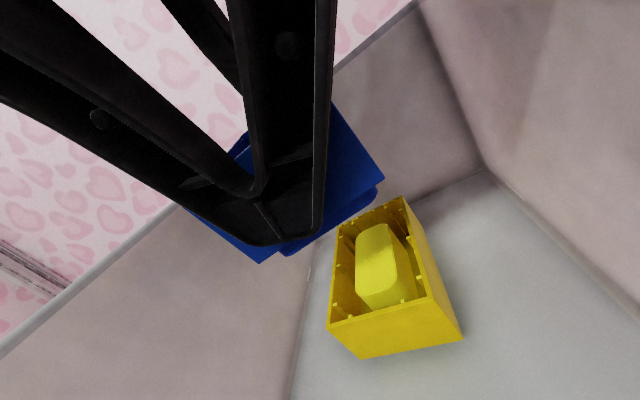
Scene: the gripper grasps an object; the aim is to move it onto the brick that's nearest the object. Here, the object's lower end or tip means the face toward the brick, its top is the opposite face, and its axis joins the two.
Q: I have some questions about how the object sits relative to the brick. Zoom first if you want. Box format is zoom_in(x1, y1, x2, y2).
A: zoom_in(220, 50, 530, 360)
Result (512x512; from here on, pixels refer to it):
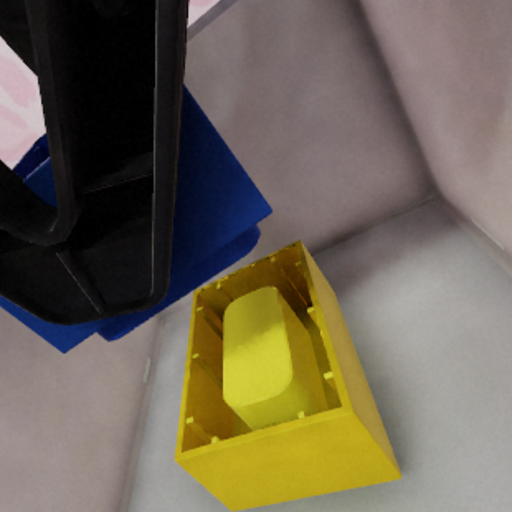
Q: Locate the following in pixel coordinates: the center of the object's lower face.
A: x=168, y=226
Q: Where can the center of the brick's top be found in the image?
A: x=247, y=331
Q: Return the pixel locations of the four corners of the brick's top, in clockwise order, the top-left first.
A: x=192, y=290, x=300, y=238, x=355, y=412, x=172, y=462
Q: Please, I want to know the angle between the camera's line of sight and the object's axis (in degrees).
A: 67
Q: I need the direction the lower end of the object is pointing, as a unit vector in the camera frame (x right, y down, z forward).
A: [0.62, 0.66, 0.43]
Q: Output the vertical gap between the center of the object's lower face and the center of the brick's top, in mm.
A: 30
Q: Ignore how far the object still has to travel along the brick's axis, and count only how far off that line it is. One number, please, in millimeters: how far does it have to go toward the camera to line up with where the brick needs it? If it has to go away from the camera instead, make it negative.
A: -2 mm
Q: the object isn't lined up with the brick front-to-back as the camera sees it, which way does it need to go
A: back, away from the camera
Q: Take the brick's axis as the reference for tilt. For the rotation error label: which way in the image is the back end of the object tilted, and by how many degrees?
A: Left, 3°
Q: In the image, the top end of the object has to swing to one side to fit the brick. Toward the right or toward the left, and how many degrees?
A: Toward the right, 3°
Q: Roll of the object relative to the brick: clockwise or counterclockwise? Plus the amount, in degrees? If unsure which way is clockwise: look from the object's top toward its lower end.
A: 10 degrees counterclockwise
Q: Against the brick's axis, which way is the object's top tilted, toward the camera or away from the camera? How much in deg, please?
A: 4 degrees toward
